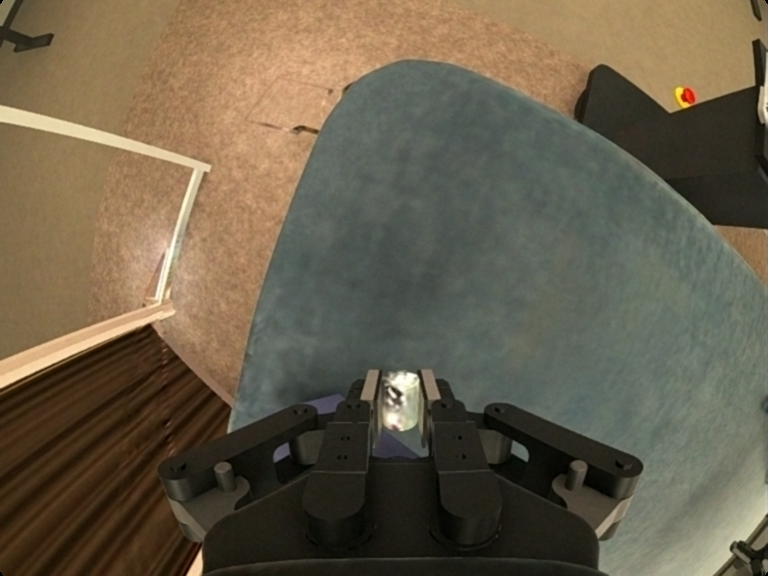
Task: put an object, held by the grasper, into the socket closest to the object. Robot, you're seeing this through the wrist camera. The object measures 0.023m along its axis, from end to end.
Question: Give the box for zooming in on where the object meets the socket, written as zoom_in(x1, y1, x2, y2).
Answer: zoom_in(320, 370, 480, 530)
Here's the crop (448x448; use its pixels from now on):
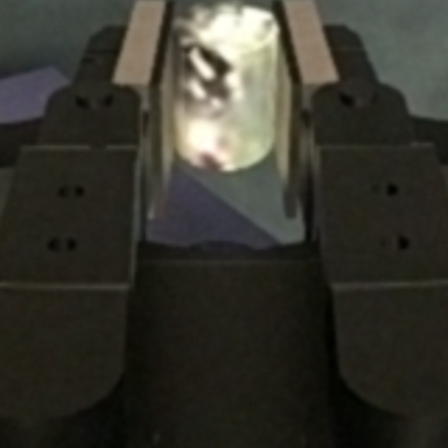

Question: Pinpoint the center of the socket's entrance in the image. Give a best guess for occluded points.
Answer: (221, 270)

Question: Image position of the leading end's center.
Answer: (224, 139)

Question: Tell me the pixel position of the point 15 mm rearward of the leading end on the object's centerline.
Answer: (225, 67)

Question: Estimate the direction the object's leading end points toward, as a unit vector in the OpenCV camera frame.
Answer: [0.01, 0.96, 0.27]

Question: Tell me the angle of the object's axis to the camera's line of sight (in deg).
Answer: 51.3

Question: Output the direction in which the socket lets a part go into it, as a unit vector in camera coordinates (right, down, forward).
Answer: [-0.06, 0.98, 0.19]

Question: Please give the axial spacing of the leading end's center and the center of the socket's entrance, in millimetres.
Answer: 30.6

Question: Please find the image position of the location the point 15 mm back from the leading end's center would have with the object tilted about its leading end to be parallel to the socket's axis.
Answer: (231, 62)

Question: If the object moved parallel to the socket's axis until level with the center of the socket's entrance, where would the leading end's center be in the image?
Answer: (210, 272)

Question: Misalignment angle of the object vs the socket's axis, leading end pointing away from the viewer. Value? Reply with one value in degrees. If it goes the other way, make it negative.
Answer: 5.5

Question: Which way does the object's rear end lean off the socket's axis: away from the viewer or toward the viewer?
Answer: toward

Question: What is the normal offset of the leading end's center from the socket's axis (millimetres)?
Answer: 2.3
